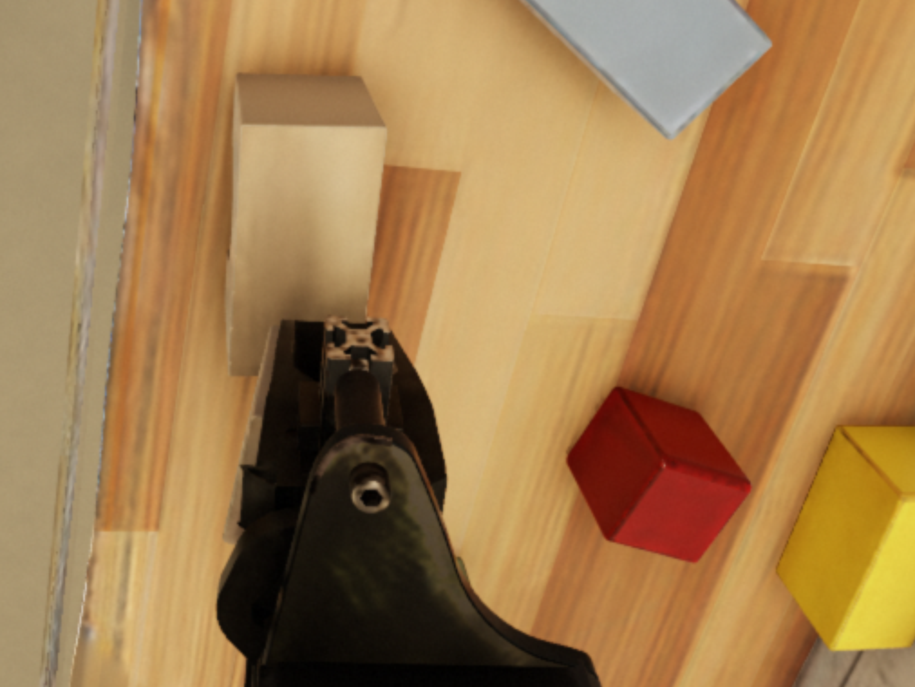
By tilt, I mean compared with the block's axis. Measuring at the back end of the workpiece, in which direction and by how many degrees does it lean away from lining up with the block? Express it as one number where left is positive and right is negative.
+10°
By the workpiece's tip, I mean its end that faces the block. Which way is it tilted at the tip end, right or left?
right
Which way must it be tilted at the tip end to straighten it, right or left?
left
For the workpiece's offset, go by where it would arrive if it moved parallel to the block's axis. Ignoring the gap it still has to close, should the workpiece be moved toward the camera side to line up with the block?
Yes
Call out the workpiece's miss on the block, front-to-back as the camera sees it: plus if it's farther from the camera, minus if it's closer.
+31 mm
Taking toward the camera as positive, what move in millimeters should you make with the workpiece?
31 mm
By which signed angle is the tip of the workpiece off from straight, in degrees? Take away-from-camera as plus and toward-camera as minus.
+5°
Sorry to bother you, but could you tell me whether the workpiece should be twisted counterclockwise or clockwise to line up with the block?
Counterclockwise
